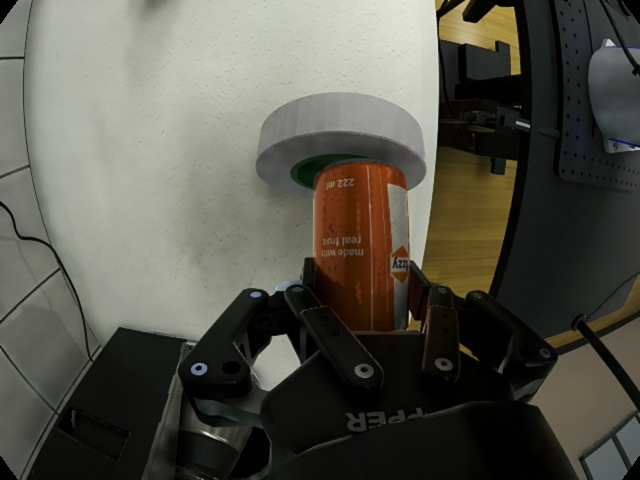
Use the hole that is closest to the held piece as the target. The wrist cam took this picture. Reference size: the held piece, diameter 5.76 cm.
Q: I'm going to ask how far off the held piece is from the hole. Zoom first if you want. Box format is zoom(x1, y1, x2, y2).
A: zoom(220, 60, 560, 400)
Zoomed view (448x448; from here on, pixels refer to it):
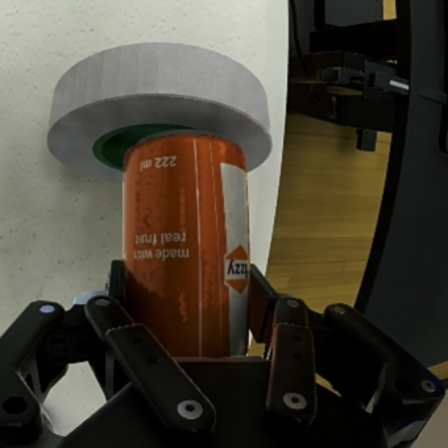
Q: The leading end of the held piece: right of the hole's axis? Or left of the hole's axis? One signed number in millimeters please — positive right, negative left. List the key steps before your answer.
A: Leading end at (184, 147), hole at (159, 154)
Gap along the axis ≈ 5.0 mm
Pushed straight in, it lands at (184, 137)
Its miss has a component of 24.5 px right
Scale that way ≈ 1.96 px/mm
Offset = 24.5 / 1.96 = 12.5 mm
=> 12.5
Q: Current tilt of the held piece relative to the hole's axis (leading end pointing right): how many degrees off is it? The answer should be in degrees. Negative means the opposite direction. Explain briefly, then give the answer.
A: Leading end at (184, 147)
50 mm back along its center line: (186, 252)
If it were straight, that would be at (183, 252)
The difference has a component of 3.1 px right
At about 2.22 px/mm, that's 3.1 / 2.22 = 1.4 mm
Its tail end leans asin(1.4 / 50) = 2° that way, so its leading end points left
=> -2
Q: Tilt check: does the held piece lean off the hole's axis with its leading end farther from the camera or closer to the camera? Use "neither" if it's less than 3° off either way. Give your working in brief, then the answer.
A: If it were straight, the held piece would be seen about 66° from end-on
It's seen about 70° from end-on
Its tail end leans 70 - 66 = 4° farther from the camera, so its leading end points closer to the camera
=> Closer
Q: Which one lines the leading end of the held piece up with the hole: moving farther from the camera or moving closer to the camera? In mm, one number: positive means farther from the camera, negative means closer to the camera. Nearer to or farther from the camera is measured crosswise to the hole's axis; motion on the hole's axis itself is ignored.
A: 21.3
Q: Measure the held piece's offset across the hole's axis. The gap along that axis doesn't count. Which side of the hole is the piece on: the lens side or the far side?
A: the lens side
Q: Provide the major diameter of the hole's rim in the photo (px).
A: 117
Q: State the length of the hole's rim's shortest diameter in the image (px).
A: 46
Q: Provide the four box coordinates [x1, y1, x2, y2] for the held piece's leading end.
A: [133, 127, 234, 162]
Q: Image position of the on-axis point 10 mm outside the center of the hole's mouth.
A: (159, 171)
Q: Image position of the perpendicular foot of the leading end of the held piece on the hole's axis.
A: (159, 163)
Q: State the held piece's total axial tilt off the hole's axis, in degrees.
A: 4
